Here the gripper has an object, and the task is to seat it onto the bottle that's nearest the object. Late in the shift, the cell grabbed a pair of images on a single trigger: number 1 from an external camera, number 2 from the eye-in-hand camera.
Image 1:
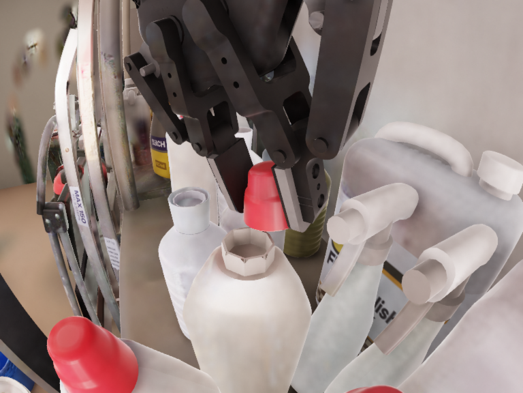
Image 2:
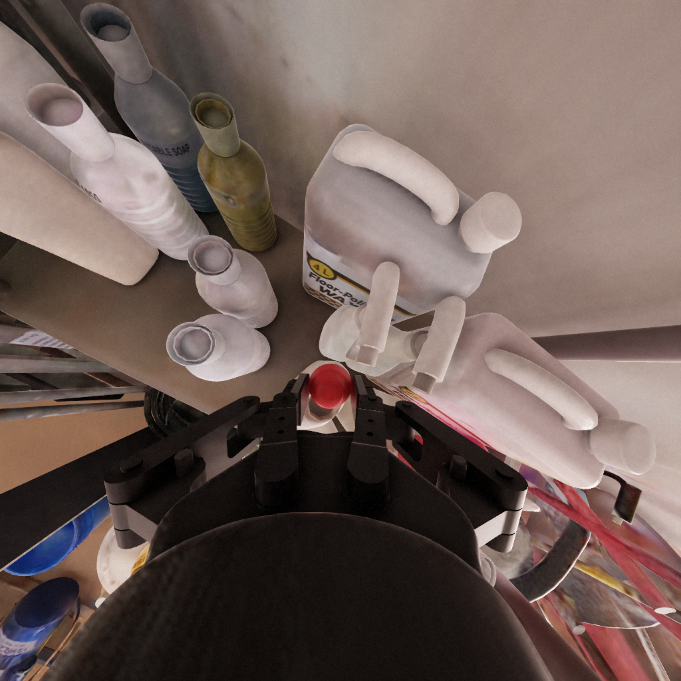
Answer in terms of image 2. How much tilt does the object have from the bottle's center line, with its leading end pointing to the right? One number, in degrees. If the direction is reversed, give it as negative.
+10
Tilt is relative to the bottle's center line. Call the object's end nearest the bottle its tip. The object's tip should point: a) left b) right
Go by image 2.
a
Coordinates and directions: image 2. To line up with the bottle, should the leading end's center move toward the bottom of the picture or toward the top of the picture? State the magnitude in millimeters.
18 mm down
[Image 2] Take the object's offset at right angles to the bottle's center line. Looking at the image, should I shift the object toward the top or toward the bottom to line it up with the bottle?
Shift it toward the bottom of the image.
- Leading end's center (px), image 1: [275, 214]
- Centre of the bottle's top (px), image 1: [248, 241]
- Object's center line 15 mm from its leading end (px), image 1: [271, 189]
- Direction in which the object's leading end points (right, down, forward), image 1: [0.14, 0.89, 0.43]
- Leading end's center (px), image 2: [330, 385]
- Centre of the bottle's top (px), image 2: [323, 405]
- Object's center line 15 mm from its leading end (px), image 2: [329, 389]
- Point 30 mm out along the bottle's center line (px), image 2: [328, 414]
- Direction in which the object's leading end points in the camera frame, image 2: [-0.02, 0.02, 1.00]
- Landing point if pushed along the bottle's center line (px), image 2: [328, 383]
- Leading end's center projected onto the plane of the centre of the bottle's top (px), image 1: [274, 229]
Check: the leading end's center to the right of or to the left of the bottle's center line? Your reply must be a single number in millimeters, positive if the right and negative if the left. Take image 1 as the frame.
+14
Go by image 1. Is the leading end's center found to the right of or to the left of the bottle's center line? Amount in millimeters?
14 mm right
